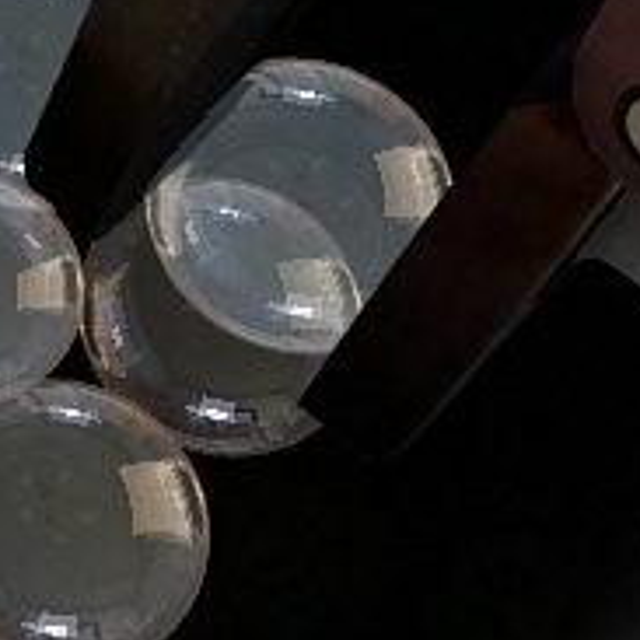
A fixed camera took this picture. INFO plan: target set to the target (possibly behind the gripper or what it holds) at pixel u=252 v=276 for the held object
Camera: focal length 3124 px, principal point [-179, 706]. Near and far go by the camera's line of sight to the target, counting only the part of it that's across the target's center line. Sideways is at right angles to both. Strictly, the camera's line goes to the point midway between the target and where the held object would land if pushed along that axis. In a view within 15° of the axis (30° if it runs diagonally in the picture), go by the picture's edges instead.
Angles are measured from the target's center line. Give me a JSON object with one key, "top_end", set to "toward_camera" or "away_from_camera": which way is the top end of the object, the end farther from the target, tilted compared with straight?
{"top_end": "toward_camera"}
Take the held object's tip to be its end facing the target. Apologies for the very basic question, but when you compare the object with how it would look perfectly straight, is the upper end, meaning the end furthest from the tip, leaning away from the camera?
No
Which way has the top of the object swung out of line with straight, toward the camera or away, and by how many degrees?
Toward the camera, 3°
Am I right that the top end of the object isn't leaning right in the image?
Yes
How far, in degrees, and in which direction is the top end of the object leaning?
4° to the left
